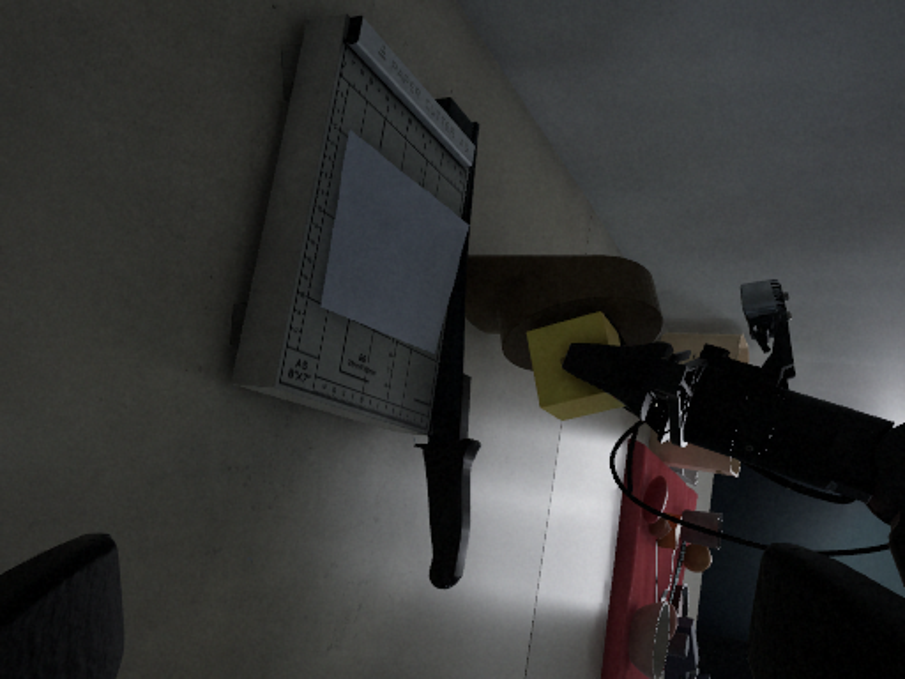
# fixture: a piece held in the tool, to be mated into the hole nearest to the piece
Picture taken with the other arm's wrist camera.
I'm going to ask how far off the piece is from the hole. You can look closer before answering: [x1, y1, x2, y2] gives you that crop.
[430, 250, 650, 470]
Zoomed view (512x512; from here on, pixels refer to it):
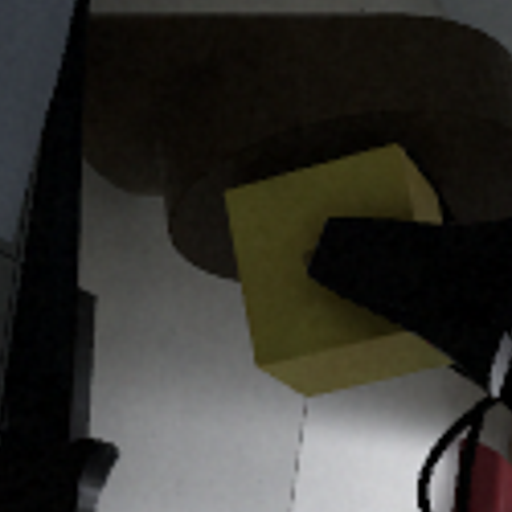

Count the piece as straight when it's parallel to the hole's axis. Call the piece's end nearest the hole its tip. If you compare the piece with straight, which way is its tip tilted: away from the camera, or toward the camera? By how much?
Toward the camera, 9 degrees

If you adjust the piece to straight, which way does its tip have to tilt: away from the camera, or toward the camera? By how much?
Away from the camera, 9 degrees

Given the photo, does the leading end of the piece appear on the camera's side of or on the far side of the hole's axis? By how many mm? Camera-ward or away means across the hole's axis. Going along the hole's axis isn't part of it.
Hard to tell from this view: somewhere between 34 mm to the camera's side and 20 mm to the camera's side. I'd look again from closer, or from another side.

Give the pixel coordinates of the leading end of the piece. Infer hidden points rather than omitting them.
(332, 191)

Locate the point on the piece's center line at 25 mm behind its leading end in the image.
(347, 260)

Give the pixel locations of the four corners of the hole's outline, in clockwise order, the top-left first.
(246, 195), (416, 148), (456, 219), (297, 261)

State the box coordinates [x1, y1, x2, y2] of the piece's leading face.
[223, 141, 435, 234]

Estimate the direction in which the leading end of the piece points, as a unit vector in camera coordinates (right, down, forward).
[-0.15, -0.93, 0.33]

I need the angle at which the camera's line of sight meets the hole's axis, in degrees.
64

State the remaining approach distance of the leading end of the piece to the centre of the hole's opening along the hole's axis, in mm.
5 mm

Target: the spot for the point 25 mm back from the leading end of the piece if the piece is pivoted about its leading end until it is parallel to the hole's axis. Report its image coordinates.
(344, 257)

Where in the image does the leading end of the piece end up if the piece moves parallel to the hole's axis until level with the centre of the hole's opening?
(329, 176)
